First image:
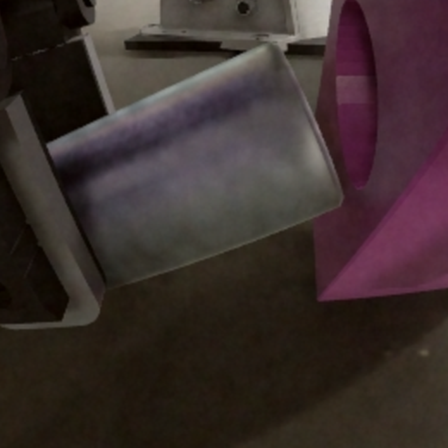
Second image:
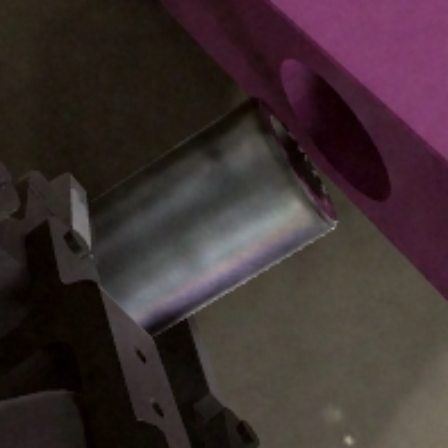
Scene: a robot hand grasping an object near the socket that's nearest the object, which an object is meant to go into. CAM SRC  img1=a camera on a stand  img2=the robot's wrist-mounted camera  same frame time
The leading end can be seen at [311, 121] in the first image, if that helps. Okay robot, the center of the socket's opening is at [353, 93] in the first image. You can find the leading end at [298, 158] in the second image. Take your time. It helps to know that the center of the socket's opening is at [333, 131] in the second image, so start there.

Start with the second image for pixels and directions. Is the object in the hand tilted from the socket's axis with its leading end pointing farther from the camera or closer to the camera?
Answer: Closer
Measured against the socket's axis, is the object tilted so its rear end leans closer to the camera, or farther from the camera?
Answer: Farther
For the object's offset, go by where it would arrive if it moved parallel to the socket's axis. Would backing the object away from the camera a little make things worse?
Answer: Yes
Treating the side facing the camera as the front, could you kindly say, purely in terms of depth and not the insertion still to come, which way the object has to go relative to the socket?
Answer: Toward the front
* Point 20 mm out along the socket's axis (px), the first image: [237, 98]
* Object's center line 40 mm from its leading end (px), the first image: [106, 205]
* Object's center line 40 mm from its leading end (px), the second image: [133, 261]
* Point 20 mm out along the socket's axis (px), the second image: [249, 192]
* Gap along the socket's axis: 7.6 mm
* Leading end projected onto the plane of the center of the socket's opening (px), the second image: [328, 136]
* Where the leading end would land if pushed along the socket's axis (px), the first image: [354, 118]
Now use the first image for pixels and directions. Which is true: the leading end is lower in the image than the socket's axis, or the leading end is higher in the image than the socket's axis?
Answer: Lower
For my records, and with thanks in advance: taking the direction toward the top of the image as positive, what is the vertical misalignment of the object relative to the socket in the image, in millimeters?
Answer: -4.3 mm
